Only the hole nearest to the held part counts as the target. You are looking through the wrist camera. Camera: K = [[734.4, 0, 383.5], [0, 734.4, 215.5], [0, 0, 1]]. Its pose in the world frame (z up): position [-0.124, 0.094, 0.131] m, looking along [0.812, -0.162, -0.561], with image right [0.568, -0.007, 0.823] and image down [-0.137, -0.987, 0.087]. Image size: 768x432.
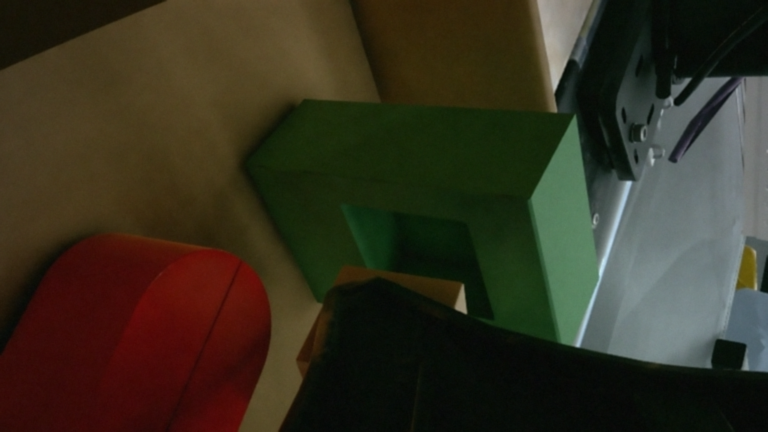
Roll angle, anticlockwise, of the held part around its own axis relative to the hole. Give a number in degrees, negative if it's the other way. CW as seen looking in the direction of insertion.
-7.8
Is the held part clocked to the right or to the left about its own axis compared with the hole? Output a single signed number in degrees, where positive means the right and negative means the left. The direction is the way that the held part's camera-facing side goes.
7.8
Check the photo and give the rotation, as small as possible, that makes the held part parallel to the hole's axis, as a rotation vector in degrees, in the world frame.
[5, -8, 1]
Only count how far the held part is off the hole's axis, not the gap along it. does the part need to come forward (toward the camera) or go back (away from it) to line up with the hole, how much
forward, 2.5 mm
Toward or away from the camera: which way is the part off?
Away from the camera
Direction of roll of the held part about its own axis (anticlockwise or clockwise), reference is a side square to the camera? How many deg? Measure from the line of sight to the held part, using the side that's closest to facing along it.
Anticlockwise, 20.7°
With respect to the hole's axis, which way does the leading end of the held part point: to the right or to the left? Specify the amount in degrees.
Left, 7.3°
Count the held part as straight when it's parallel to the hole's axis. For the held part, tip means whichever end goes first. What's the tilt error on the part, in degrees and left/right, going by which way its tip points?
7.3° left
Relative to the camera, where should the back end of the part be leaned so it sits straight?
Away from the camera
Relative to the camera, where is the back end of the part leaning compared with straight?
Toward the camera
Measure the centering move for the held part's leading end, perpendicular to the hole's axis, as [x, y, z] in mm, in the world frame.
[-2.8, 4.0, -2.2]
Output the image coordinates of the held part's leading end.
(409, 312)
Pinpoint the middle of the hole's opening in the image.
(418, 262)
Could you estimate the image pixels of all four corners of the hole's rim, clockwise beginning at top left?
(339, 203), (466, 222), (495, 321), (379, 295)
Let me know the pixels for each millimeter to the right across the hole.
3.9
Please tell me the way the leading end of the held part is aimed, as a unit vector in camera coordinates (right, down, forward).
[0.32, -0.67, 0.67]
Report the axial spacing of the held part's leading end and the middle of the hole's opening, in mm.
12.5 mm
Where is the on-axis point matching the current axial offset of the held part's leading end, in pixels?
(396, 298)
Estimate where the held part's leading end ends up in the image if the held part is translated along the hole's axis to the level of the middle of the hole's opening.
(430, 276)
